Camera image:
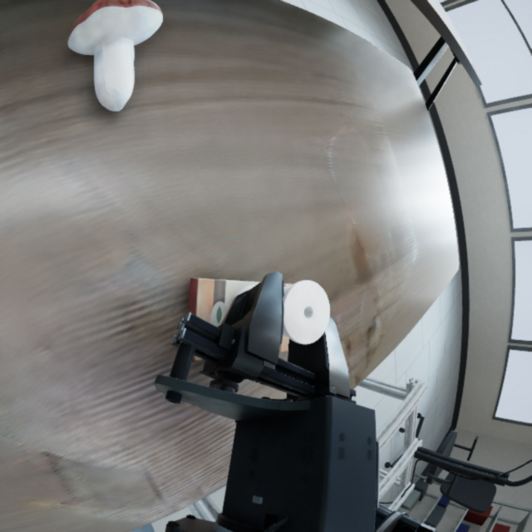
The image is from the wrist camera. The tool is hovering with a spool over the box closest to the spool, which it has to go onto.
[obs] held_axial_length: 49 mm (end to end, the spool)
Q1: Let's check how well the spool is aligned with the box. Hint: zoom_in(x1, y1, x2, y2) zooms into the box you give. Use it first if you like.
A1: zoom_in(190, 240, 380, 430)
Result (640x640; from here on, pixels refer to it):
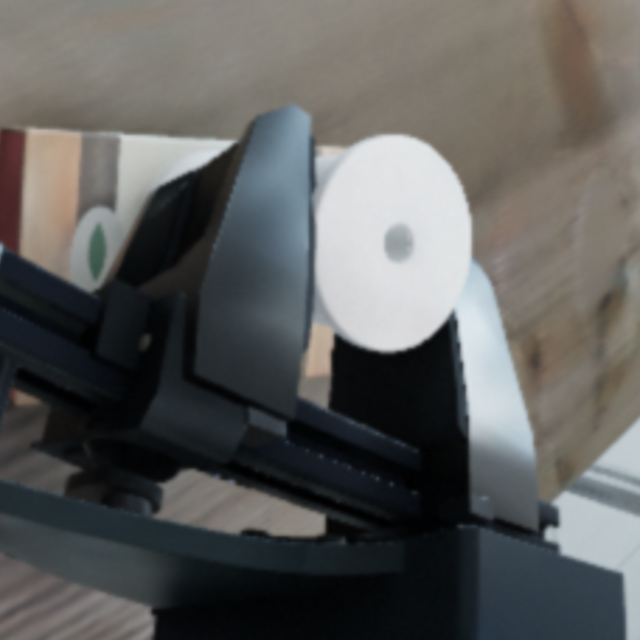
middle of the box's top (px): [206, 269]
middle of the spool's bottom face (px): [212, 233]
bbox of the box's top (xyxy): [15, 128, 364, 409]
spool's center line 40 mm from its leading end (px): [356, 242]
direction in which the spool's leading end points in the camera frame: [-0.56, 0.10, 0.82]
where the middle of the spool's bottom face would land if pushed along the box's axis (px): [199, 230]
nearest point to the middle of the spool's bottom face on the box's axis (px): [220, 273]
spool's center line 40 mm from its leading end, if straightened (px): [359, 268]
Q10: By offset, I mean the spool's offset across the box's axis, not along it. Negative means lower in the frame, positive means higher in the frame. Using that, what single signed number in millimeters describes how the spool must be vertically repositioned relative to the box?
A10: -6.5 mm
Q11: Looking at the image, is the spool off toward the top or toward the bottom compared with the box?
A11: It's off toward the top of the image.
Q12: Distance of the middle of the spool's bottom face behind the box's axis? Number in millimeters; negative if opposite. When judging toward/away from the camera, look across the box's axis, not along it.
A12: -3.8
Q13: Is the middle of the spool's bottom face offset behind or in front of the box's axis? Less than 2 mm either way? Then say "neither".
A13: in front
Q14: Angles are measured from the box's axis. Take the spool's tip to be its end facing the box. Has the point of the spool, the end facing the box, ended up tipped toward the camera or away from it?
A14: Away from it
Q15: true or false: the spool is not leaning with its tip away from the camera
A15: false
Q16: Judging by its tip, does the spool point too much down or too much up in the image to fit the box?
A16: down
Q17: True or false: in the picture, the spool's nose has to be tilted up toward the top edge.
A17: True
